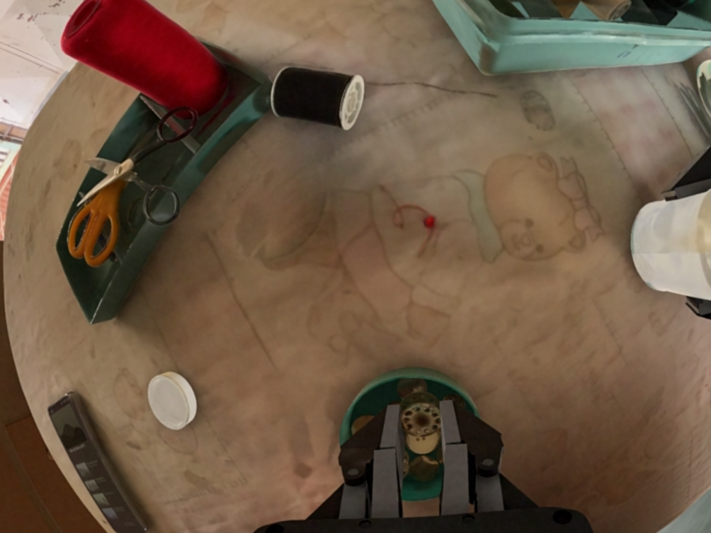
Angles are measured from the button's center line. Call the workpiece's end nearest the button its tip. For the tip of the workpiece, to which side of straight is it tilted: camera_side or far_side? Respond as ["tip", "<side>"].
["tip", "camera_side"]

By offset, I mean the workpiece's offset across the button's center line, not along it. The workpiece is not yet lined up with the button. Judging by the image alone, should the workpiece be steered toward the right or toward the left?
Toward the left

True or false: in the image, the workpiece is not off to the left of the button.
True

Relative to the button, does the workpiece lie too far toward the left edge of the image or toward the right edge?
It lies too far toward the right edge.
